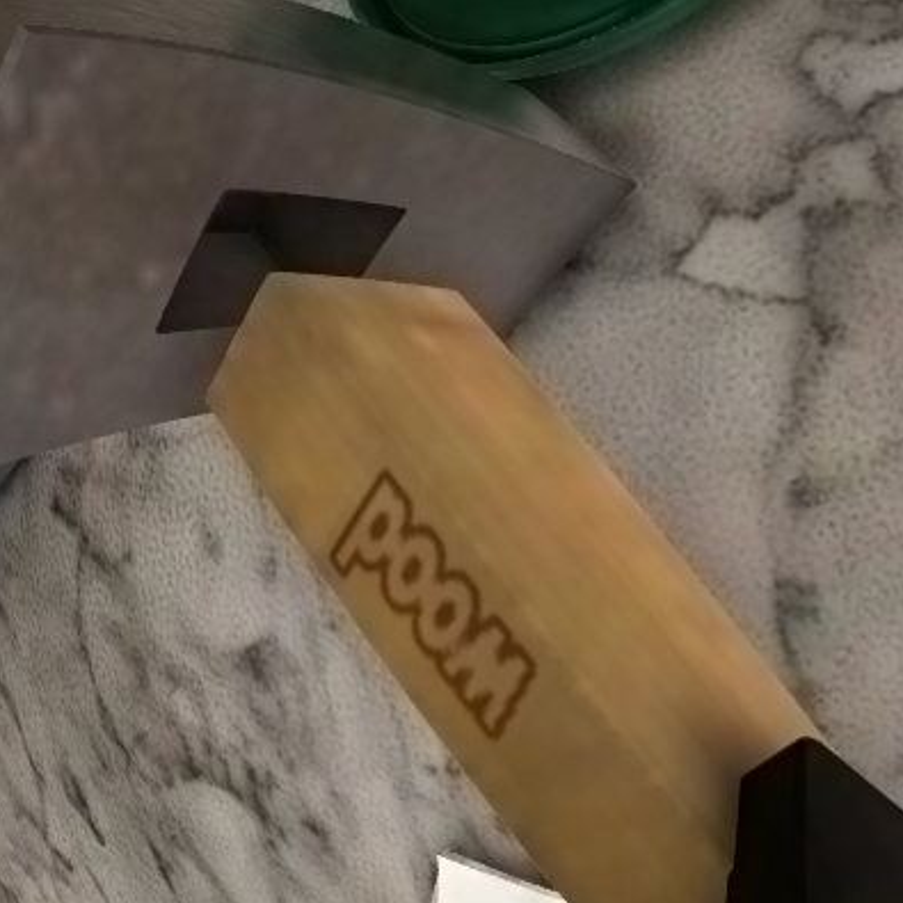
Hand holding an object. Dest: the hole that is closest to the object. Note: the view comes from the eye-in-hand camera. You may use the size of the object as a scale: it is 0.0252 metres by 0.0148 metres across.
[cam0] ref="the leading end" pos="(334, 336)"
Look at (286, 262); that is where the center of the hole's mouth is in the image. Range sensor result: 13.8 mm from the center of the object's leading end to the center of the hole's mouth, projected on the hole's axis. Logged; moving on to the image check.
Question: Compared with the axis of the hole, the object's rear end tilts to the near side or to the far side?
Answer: near side
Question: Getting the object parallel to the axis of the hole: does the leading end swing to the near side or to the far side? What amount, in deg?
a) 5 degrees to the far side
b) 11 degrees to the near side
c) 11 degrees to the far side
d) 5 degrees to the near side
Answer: d
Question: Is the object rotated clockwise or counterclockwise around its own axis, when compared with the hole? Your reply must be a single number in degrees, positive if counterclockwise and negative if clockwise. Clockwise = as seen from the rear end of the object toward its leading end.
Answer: 1
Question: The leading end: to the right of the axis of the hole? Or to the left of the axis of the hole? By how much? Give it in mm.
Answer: left, 1 mm
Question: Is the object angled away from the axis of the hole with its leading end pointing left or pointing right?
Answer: right
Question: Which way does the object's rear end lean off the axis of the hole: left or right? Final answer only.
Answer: left
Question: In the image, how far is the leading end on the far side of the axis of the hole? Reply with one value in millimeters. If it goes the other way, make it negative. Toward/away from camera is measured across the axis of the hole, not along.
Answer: -2
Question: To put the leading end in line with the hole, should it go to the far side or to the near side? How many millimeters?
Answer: far side, 2 mm
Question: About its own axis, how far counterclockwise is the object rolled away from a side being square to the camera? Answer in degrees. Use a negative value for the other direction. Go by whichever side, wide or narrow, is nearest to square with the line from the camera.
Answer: 34
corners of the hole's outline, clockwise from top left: (225, 188), (408, 208), (333, 320), (153, 334)
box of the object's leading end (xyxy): [201, 268, 457, 399]
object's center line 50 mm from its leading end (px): (636, 725)
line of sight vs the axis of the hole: 52 degrees
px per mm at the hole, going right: 9.6
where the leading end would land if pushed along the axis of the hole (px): (266, 262)
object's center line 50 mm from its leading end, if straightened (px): (666, 702)
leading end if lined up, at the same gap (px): (353, 335)
